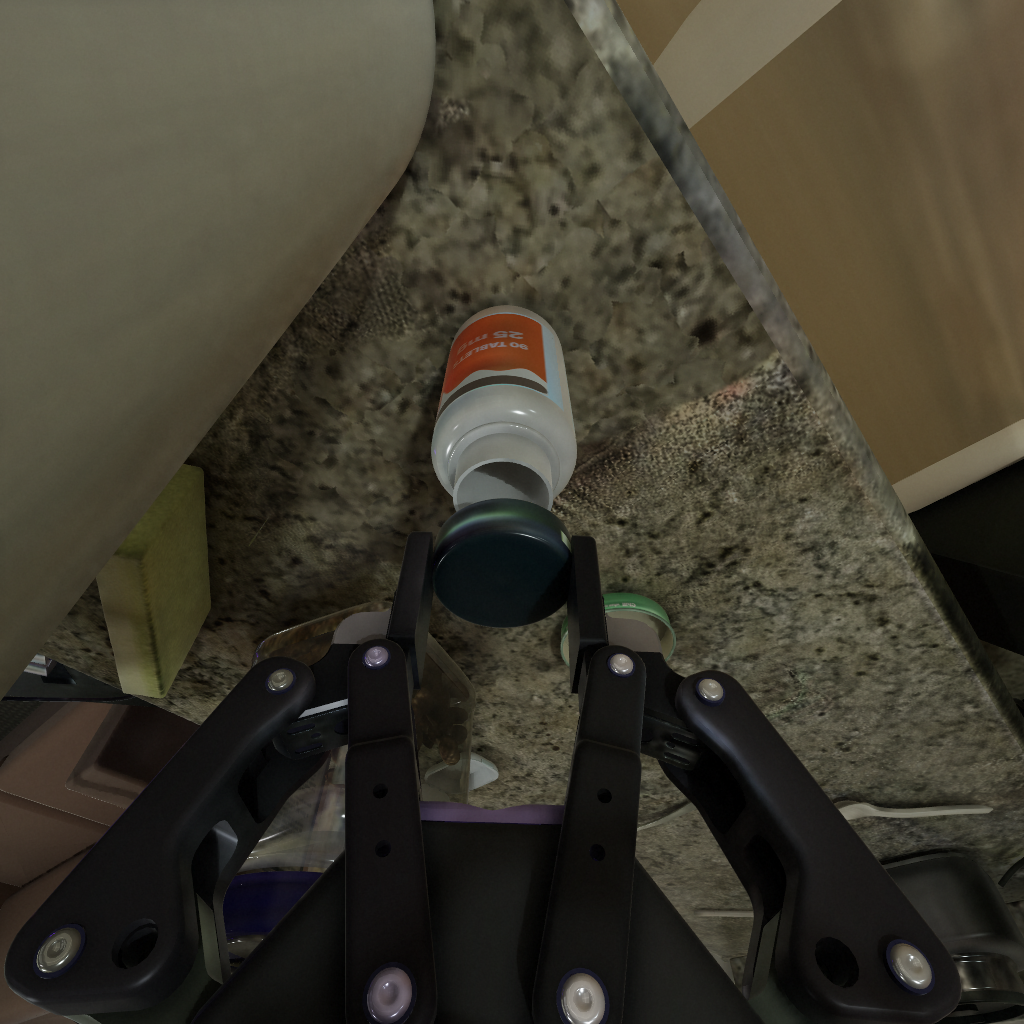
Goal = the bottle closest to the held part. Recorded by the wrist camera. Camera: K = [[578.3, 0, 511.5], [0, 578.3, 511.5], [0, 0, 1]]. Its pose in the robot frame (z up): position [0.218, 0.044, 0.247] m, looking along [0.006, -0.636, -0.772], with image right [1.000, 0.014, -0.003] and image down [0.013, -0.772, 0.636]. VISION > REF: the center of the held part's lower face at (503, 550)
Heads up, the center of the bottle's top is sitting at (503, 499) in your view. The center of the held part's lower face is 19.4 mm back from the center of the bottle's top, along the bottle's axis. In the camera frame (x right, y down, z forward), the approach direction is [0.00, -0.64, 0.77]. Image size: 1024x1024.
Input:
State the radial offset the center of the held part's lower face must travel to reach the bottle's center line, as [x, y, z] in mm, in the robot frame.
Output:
[-0.5, 3.6, 0.0]
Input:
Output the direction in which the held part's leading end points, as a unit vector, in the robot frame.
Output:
[-0.02, 0.01, -1.00]
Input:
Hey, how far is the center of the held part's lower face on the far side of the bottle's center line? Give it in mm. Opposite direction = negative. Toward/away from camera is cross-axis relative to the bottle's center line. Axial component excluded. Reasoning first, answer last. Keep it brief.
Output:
Leading end at (503, 550), bottle at (503, 499)
Gap along the axis ≈ 19.4 mm
Pushed straight on, it lands at (504, 508)
Its miss has a component of 8.9 px to the far side
Scale that way ≈ 2.46 px/mm
Offset = 8.9 / 2.46 = 3.6 mm
=> 3.6
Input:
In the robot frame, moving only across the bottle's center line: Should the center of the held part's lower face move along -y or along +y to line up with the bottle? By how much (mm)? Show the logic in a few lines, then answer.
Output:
Move right ≈ -0.5 mm, along [1.00, -0.01, 0.00]
Move to the far side ≈ -3.6 mm, along [-0.01, -1.00, 0.00]
y: -0.5 × -0.01 + -3.6 × -1.0 = 3.6 mm
=> +y, 3.6 mm
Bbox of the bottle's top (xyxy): [452, 457, 553, 537]
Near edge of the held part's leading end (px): (504, 497)
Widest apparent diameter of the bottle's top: 101 px
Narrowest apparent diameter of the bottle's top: 79 px
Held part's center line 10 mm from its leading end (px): (503, 575)
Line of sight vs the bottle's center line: 38 degrees
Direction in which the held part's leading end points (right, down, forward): [-0.01, -0.64, 0.76]
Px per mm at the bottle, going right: 3.2
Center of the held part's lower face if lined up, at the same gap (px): (502, 541)
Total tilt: 1 degree
